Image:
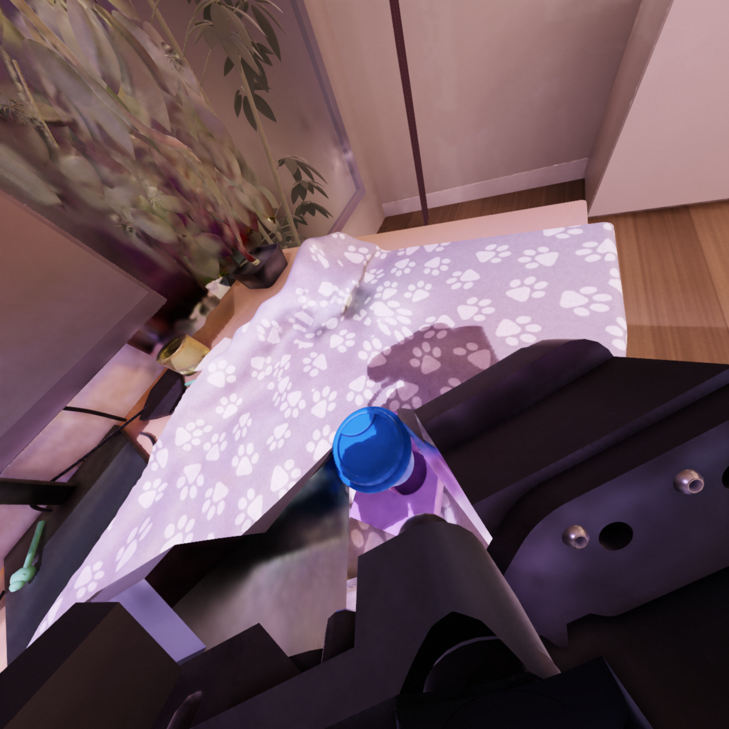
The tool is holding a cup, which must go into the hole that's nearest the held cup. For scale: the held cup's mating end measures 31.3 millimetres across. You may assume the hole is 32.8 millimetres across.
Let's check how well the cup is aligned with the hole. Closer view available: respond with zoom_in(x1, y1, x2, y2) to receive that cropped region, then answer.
zoom_in(360, 420, 460, 520)
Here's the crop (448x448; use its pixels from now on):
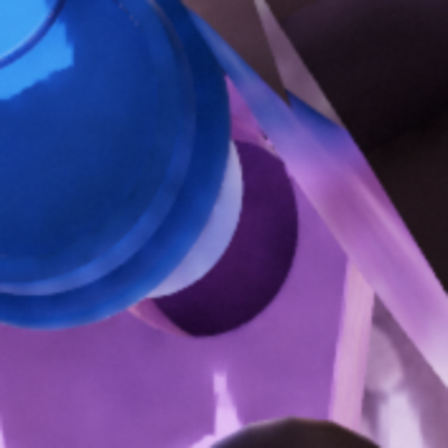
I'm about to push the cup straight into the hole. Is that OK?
Yes. It's lined up and straight, so guide it straight in.
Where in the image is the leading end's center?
(142, 184)
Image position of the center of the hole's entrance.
(188, 213)
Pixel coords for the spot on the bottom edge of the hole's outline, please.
(198, 337)
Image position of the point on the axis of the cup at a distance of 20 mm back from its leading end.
(97, 153)
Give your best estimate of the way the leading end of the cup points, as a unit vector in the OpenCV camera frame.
[0.36, 0.51, 0.78]
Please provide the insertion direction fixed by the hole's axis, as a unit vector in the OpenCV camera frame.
[0.36, 0.51, 0.78]
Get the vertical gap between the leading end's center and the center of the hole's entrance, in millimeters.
25.0
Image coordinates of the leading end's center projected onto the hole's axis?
(144, 185)
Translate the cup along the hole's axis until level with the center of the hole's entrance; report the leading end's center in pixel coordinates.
(186, 213)
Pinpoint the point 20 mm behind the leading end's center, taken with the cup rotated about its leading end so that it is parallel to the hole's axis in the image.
(97, 155)
